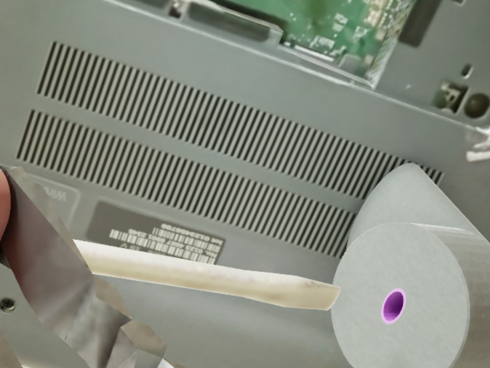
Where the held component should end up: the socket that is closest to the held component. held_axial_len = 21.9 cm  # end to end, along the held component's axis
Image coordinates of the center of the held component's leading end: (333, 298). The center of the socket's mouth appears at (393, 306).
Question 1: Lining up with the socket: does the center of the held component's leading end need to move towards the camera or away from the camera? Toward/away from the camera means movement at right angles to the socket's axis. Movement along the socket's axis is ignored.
away
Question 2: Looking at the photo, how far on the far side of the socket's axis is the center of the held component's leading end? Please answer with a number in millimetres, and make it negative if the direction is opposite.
-2.9
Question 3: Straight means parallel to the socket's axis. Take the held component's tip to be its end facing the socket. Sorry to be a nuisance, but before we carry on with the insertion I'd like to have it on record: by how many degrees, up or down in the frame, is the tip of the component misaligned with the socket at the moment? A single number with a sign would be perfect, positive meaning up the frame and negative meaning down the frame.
-5°
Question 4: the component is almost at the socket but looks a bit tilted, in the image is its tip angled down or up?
its tip is angled down.
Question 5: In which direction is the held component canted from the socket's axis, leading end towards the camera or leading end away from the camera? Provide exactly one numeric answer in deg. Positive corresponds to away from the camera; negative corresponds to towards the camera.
1
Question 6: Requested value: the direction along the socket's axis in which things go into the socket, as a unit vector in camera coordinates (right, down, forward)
[0.83, 0.09, 0.54]
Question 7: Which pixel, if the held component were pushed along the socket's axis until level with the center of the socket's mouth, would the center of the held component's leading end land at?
(401, 300)
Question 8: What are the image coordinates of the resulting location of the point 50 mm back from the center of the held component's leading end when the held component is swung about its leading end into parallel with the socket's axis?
(185, 294)
